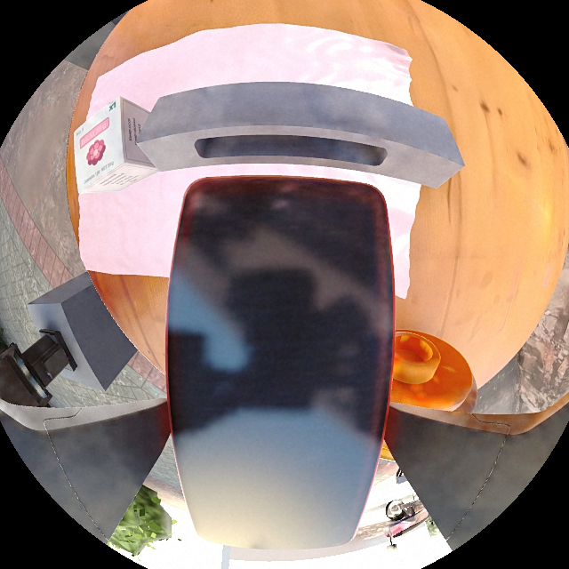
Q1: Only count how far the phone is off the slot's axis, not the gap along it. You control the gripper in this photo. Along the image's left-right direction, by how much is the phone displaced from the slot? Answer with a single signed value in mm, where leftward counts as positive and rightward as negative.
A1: +1.7 mm
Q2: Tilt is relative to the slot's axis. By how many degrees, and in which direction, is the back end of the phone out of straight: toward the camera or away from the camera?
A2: 3°, toward the camera
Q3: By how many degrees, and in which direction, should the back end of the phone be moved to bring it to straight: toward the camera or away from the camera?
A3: 3°, away from the camera
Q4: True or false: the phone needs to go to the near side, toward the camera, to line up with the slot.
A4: True
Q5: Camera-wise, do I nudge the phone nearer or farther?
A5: nearer
